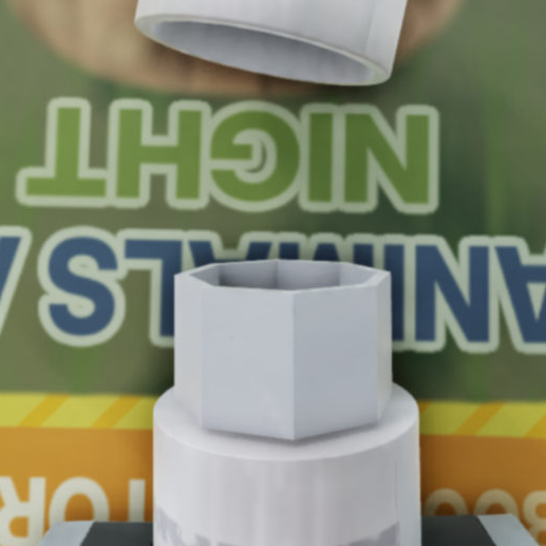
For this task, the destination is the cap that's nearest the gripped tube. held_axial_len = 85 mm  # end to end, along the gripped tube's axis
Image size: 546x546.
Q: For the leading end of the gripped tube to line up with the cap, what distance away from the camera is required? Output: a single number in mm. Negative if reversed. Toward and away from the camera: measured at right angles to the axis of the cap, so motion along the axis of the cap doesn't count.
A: 0.4
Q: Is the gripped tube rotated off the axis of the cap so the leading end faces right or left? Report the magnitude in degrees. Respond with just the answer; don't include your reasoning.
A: Left, 12 degrees
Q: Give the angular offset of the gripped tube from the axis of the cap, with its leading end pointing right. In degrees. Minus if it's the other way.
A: -12
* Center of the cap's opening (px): (262, 55)
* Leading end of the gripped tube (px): (283, 272)
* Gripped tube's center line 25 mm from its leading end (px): (286, 502)
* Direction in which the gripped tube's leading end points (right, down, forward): [-0.01, -1.00, 0.04]
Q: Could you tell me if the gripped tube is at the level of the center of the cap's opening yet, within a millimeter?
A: No
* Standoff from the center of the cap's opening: 23.3 mm
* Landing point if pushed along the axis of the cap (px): (325, 67)
